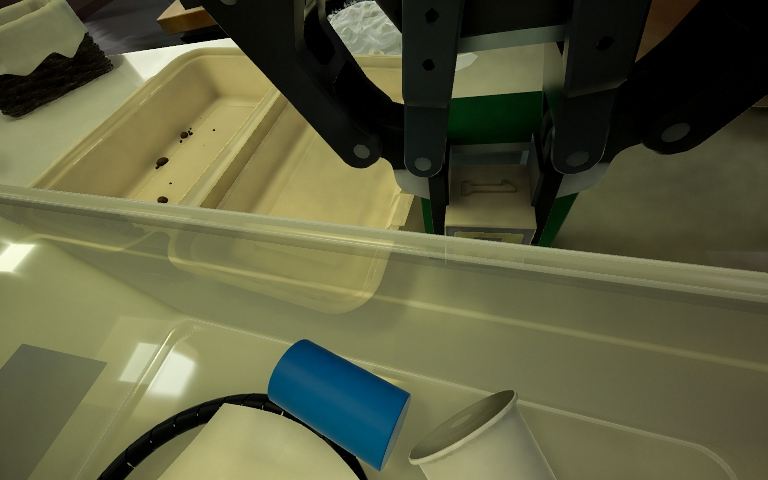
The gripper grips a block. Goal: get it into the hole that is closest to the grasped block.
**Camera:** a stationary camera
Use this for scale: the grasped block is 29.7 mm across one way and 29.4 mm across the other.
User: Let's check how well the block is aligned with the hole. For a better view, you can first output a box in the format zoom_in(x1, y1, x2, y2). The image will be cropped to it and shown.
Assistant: zoom_in(380, 150, 550, 320)
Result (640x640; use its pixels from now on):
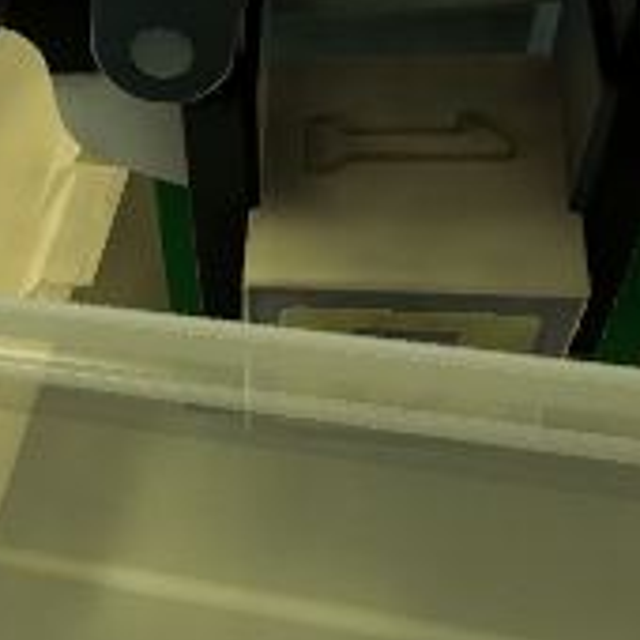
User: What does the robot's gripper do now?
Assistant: Move the block 0.0017 m closer to the camera. Then push it straight in.
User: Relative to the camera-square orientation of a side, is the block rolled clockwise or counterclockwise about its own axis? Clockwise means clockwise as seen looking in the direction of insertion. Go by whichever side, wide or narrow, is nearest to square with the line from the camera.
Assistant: clockwise
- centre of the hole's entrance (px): [396, 120]
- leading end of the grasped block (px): [393, 151]
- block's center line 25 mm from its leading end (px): [394, 334]
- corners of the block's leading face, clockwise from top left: [261, 54], [563, 49], [509, 236], [261, 231]
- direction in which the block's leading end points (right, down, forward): [0.18, -0.83, 0.53]
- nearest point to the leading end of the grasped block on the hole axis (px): [397, 141]
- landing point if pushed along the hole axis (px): [393, 131]
